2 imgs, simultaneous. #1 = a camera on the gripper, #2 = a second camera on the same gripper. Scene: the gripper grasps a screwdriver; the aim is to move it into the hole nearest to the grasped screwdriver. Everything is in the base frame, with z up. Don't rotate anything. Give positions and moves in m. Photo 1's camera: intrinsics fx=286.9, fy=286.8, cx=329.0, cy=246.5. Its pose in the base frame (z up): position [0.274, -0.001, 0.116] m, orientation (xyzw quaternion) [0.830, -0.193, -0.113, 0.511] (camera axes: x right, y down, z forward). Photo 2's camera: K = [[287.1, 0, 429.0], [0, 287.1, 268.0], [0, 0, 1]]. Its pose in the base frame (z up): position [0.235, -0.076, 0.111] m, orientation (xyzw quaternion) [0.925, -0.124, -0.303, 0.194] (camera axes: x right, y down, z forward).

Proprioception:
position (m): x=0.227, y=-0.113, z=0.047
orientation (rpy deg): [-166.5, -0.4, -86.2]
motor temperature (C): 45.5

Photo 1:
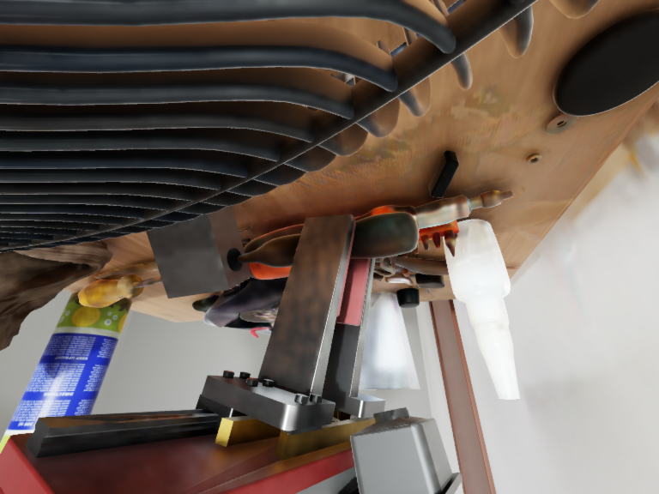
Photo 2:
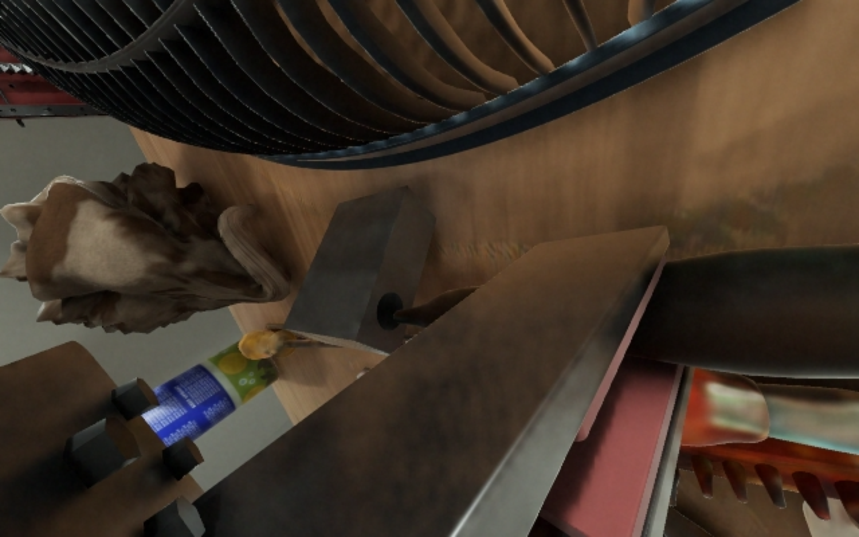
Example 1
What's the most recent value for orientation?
[-166.5, -0.4, -86.2]
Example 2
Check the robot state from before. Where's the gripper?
x=0.227, y=-0.113, z=0.047
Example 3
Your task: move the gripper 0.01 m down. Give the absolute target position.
x=0.227, y=-0.113, z=0.037
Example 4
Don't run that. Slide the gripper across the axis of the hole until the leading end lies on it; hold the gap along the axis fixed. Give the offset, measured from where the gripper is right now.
x=0.000, y=0.003, z=0.002
